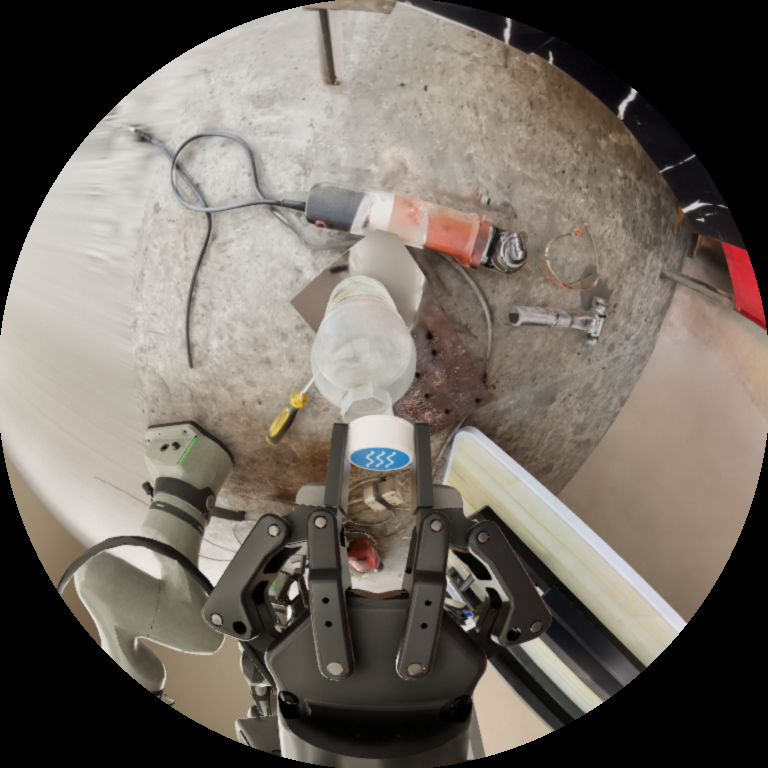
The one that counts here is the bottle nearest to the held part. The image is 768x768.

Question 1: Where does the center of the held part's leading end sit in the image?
(381, 432)
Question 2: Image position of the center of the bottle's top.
(368, 417)
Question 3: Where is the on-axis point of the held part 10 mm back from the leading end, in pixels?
(380, 451)
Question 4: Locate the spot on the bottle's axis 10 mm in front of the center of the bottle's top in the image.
(369, 430)
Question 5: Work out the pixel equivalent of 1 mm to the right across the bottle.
2.1
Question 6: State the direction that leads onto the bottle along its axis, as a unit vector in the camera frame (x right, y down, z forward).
[-0.11, -0.52, 0.85]
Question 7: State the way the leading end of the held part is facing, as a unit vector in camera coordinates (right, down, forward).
[0.02, -0.78, 0.62]
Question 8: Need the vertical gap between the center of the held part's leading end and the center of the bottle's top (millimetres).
6.9
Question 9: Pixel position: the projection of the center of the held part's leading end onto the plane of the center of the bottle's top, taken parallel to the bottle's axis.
(379, 423)
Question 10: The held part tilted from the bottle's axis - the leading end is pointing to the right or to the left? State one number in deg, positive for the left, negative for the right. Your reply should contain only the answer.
-8
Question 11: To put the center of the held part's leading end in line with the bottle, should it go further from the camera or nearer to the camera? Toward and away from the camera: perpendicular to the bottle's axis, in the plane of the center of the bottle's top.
Nearer
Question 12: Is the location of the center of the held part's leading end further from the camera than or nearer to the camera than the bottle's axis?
Further
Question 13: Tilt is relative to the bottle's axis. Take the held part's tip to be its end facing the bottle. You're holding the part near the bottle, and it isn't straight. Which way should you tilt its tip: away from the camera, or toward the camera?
away
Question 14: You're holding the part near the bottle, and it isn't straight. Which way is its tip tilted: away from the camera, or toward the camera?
toward
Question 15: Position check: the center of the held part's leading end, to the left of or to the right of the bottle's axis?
Right
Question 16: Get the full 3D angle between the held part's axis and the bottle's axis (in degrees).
21
